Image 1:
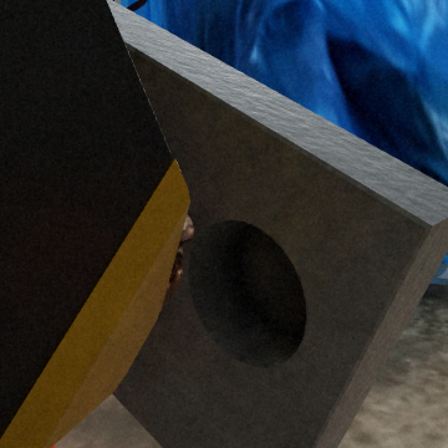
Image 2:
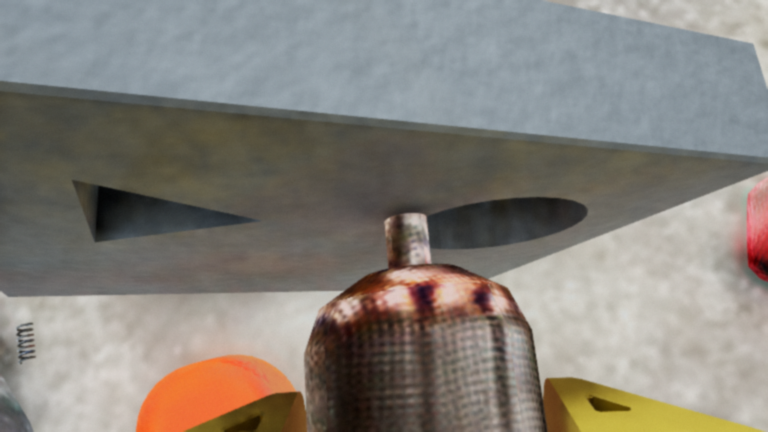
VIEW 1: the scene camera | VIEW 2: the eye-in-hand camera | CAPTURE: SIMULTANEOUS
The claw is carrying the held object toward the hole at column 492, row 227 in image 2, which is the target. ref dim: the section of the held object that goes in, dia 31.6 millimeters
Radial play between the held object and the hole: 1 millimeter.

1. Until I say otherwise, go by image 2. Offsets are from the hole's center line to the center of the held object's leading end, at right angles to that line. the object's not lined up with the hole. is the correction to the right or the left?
to the right

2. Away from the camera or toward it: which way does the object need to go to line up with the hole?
away

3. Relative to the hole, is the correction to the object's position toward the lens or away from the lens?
Away from the lens
